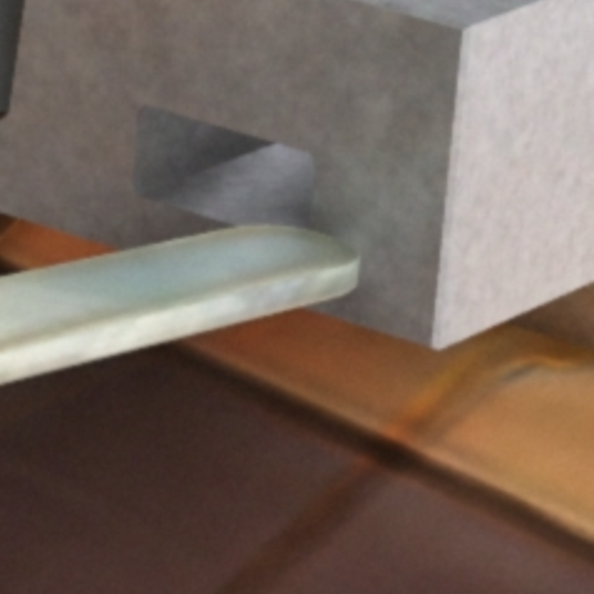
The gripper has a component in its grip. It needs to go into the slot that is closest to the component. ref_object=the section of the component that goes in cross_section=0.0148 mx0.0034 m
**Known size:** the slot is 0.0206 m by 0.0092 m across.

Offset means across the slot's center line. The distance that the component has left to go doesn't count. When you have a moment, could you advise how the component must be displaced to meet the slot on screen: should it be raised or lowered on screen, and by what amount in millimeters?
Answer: Raised, 10.5 mm

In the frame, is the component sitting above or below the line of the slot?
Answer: Below

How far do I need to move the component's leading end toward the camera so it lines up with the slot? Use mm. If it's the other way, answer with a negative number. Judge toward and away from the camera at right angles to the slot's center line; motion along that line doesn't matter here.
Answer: -9.0

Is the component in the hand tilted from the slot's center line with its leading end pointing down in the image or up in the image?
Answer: down

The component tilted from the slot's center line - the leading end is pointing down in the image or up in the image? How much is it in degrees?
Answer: 6° down

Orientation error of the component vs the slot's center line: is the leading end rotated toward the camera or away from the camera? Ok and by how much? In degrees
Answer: 2° toward
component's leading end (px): [329, 251]
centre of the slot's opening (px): [222, 174]
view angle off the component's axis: 40°
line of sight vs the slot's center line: 38°

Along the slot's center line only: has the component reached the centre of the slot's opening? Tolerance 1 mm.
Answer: yes
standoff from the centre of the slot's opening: 0.7 mm
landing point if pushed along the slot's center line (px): [333, 249]
